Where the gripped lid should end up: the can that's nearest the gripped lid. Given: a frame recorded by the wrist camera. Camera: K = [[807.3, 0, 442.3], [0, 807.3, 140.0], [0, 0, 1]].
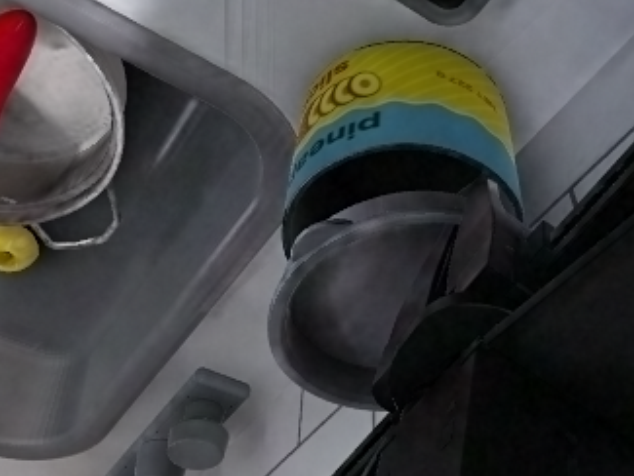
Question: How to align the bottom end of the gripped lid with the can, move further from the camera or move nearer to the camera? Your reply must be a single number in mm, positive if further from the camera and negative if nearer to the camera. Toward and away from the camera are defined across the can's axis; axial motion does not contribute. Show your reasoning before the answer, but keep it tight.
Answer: Leading end at (405, 285), can at (404, 240)
Gap along the axis ≈ 18.8 mm
Pushed straight in, it lands at (404, 231)
Its miss has a component of 8.7 px nearer to the camera
Scale that way ≈ 2.77 px/mm
Offset = 8.7 / 2.77 = 3.1 mm
Final answer: 3.1

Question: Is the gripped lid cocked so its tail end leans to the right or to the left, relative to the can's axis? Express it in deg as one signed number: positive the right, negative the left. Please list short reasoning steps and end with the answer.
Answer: Leading end at (405, 285)
10 mm back along its center line: (411, 316)
If it were straight, that would be at (405, 317)
The difference has a component of 6.4 px to the right
At about 4.31 px/mm, that's 6.4 / 4.31 = 1.5 mm
Its tail end leans asin(1.5 / 10) = 9° that way, so its leading end points to the left
Final answer: 9
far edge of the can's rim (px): (405, 316)
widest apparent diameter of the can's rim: 229 px
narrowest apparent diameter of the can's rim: 165 px
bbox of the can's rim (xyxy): [289, 150, 518, 316]
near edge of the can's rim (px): (404, 149)
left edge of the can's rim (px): (288, 241)
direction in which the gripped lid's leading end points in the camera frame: [-0.19, -0.57, 0.80]
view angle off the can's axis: 44°
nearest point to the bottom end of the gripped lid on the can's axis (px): (405, 294)
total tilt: 9°
